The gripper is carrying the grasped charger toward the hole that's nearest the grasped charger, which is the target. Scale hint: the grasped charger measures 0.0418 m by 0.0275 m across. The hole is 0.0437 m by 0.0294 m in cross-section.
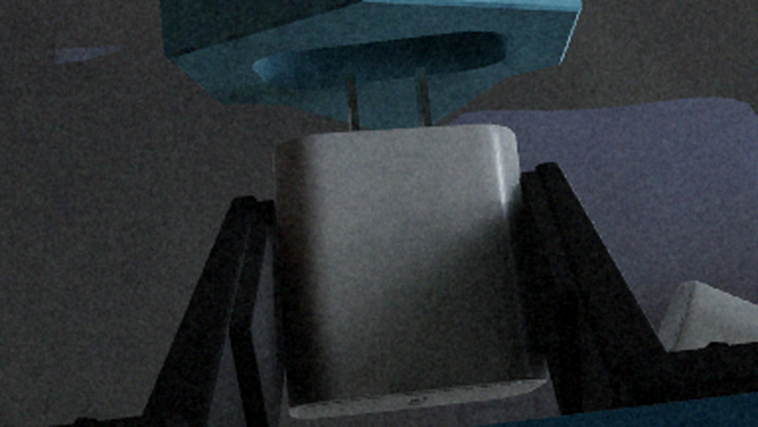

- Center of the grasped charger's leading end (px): [384, 71]
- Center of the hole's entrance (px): [383, 62]
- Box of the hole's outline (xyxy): [252, 31, 507, 88]
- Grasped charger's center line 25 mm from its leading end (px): [397, 204]
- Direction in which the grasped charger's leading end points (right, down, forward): [-0.12, -0.94, 0.31]
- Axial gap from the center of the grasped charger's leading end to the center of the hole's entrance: 0.3 mm
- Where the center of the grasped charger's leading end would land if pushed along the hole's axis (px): [384, 69]

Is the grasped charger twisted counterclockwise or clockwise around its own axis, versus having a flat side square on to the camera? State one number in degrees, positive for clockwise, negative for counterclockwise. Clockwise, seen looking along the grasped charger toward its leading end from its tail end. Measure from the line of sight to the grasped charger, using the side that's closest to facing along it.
7

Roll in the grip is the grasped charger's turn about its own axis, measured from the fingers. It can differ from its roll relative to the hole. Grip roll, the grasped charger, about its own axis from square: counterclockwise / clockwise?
Clockwise

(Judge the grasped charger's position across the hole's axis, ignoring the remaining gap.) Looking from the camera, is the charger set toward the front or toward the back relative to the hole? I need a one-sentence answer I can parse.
It is set toward the back.

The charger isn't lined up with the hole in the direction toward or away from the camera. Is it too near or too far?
Too far

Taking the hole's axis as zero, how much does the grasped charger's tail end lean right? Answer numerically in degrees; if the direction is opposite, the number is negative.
0

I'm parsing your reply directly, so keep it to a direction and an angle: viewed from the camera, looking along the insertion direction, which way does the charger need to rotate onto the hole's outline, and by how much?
counterclockwise 10°

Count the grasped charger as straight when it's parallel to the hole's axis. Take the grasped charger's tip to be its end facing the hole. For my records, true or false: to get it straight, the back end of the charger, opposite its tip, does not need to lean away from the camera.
False

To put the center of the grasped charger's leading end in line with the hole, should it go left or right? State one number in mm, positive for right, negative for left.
0.0
